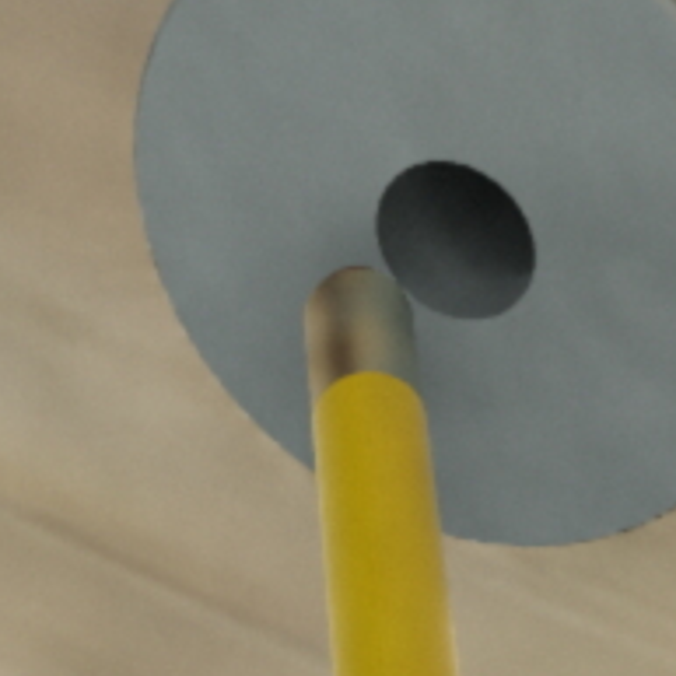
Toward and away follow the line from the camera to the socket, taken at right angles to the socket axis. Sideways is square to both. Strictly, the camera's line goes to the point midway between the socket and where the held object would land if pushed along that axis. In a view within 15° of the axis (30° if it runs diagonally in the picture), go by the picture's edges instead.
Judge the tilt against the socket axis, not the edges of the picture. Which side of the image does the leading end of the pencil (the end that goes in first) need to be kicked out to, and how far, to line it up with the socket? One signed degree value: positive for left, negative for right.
-20.2°
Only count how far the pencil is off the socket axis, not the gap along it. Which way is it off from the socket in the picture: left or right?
Left
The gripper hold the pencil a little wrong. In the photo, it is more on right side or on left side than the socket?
Left side
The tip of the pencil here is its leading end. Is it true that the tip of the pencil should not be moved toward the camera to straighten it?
No
